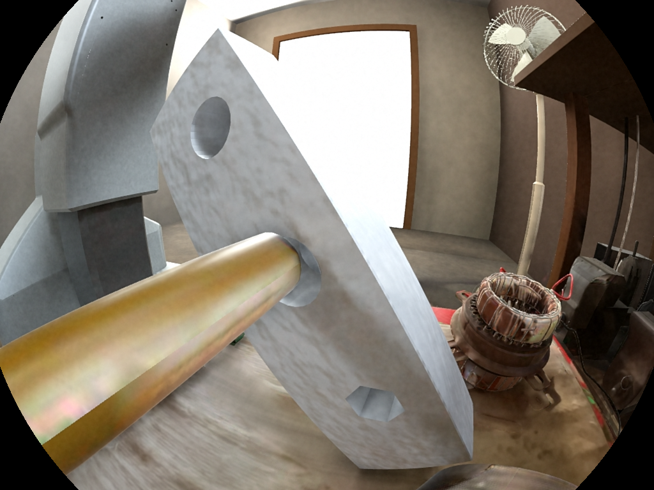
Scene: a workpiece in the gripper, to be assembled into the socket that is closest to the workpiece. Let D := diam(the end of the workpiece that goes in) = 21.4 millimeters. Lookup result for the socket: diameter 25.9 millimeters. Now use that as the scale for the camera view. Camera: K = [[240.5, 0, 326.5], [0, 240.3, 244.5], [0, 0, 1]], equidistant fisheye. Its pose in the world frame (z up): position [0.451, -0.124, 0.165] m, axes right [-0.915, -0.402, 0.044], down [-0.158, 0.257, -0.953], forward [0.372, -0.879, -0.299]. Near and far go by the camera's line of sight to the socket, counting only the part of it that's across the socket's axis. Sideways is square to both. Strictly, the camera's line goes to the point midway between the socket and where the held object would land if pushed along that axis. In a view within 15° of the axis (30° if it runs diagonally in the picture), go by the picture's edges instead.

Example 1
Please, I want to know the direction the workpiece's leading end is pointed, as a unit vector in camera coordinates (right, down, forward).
[0.40, -0.27, 0.88]
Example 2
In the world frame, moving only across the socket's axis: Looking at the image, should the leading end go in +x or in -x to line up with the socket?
-x
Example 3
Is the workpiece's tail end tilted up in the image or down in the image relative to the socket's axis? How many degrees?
0°
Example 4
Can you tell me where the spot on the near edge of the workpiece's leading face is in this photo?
(298, 248)
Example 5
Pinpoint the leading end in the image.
(278, 260)
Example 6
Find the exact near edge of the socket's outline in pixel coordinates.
(314, 257)
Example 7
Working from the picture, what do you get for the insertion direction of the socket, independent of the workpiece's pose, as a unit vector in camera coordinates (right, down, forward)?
[0.40, -0.26, 0.88]
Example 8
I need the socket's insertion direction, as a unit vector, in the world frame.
[0.00, -1.00, 0.00]
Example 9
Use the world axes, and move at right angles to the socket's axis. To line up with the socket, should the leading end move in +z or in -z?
-z
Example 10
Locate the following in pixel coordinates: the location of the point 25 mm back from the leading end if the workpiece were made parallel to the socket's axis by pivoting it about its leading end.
(223, 291)
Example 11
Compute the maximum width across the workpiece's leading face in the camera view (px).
57
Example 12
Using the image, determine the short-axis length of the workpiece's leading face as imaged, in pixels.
43
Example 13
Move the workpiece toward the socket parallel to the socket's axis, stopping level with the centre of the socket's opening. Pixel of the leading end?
(282, 258)
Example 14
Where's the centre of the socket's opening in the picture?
(286, 273)
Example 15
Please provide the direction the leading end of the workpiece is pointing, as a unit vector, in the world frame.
[0.00, -1.00, 0.01]
